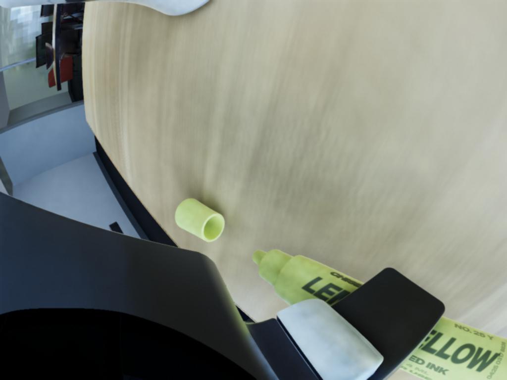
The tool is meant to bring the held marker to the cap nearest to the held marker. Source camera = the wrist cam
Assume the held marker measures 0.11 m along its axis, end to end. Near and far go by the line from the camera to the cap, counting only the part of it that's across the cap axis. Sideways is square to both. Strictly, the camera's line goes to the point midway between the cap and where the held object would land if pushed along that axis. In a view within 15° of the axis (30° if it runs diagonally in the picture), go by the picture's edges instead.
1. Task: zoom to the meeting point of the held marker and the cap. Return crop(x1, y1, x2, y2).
crop(120, 130, 350, 360)
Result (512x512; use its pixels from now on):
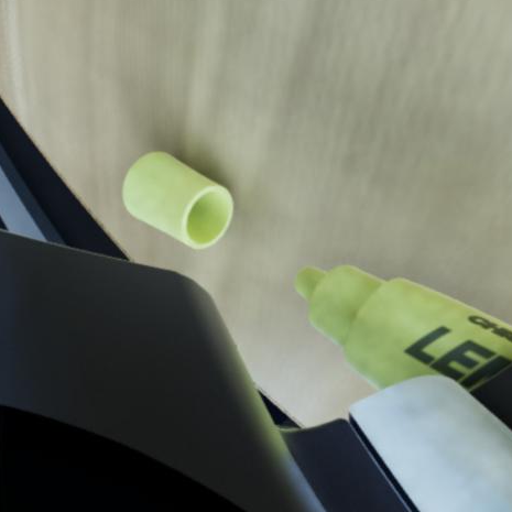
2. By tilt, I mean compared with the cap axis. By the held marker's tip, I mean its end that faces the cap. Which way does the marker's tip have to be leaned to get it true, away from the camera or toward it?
Toward
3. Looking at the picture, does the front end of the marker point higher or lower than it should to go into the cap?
higher
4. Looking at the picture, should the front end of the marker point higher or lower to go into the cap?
lower
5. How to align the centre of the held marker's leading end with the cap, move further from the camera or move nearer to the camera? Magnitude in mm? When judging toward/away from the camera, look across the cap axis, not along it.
further, 8.7 mm
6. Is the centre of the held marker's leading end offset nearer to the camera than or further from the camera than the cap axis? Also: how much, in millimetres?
nearer, 8.7 mm
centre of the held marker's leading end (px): [297, 274]
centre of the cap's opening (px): [208, 217]
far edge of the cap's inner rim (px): [224, 226]
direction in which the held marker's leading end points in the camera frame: [-0.66, -0.23, 0.71]
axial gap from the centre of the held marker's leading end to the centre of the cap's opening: 32.3 mm
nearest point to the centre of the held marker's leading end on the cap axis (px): [320, 277]
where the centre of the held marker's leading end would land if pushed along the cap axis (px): [182, 210]
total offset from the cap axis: 8.8 mm
